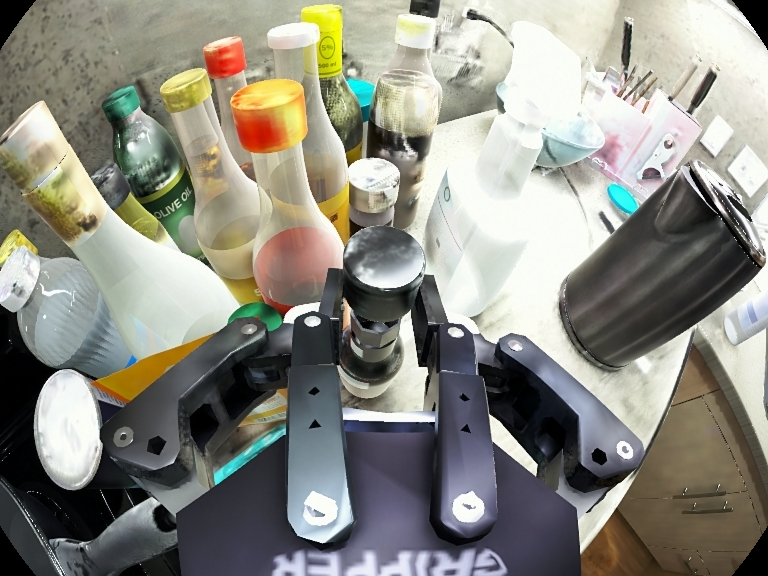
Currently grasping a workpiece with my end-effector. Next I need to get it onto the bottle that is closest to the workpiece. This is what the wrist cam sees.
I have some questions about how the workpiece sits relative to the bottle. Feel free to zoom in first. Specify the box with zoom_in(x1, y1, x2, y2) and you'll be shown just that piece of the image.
zoom_in(300, 190, 450, 340)
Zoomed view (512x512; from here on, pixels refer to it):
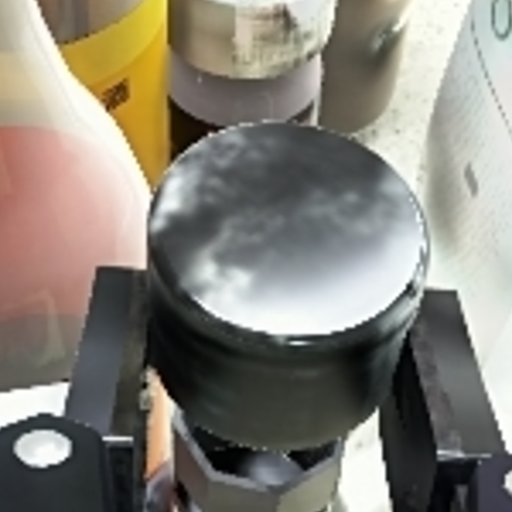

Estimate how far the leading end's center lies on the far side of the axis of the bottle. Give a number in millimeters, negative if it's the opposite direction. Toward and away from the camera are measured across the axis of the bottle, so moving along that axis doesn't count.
-1

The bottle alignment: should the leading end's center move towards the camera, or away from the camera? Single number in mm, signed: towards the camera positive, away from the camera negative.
-1

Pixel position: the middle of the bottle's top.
(265,408)

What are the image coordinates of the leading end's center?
(274,337)

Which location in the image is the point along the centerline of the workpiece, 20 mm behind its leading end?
(286,246)

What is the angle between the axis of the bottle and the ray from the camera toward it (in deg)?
25°

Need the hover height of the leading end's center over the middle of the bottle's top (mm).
24 mm

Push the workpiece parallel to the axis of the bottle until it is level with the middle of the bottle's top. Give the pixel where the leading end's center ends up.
(263,414)
